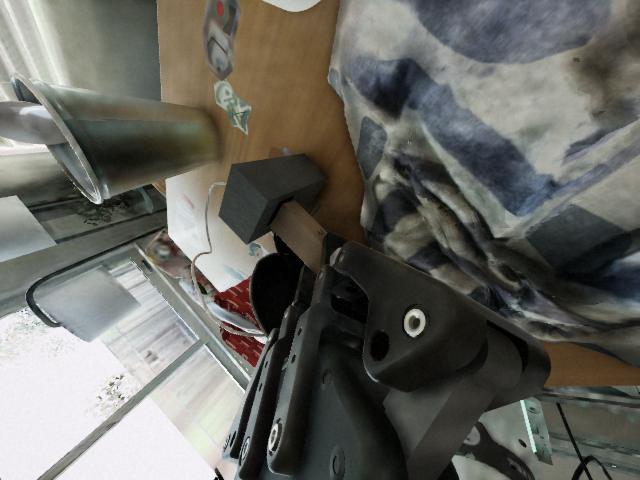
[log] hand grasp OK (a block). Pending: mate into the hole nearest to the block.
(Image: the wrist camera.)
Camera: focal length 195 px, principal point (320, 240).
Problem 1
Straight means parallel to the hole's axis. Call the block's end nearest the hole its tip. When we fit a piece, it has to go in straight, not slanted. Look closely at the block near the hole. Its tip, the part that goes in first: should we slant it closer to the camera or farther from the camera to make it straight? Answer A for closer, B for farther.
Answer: A

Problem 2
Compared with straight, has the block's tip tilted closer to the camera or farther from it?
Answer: Farther from the camera.

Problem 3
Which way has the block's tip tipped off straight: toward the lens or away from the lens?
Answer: Away from the lens, by 3°.
